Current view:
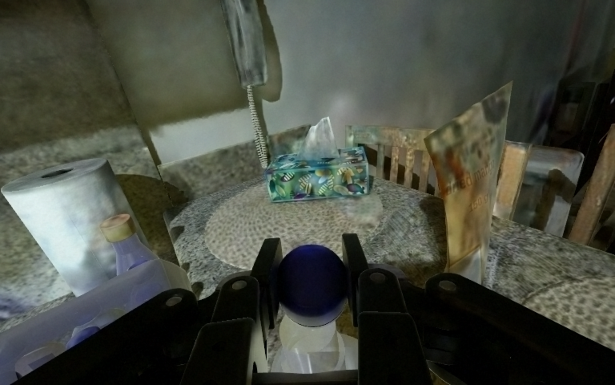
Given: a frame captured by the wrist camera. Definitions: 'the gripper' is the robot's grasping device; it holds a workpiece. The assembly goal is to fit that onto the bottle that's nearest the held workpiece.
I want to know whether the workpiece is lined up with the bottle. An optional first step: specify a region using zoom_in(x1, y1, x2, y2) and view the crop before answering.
zoom_in(230, 220, 380, 370)
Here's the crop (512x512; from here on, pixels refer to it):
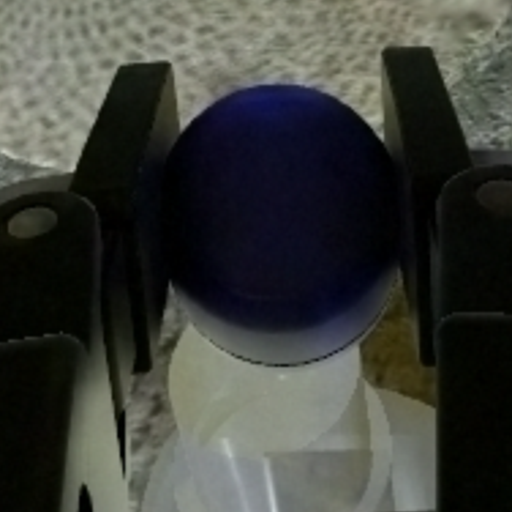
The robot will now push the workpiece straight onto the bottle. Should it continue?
No. Tilt the workpiece's top 25 degrees farther from the camera, pivoting on its lower end. Move the workpiece 6 mm left and 6 mm closer to the camera. Then push it straight on.
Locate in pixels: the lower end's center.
(284, 247)
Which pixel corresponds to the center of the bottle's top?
(263, 362)
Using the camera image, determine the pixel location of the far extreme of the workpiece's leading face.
(262, 142)
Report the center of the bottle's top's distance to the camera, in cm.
13.6 cm
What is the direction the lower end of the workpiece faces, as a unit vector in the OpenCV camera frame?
[0.08, 0.64, 0.77]
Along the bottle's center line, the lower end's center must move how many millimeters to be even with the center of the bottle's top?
13 mm
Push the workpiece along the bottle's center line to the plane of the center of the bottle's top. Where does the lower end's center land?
(296, 314)
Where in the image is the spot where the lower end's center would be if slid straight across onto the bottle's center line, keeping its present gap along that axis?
(249, 293)
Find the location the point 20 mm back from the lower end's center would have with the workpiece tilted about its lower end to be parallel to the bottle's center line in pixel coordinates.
(264, 130)
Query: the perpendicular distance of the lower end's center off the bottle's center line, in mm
8 mm
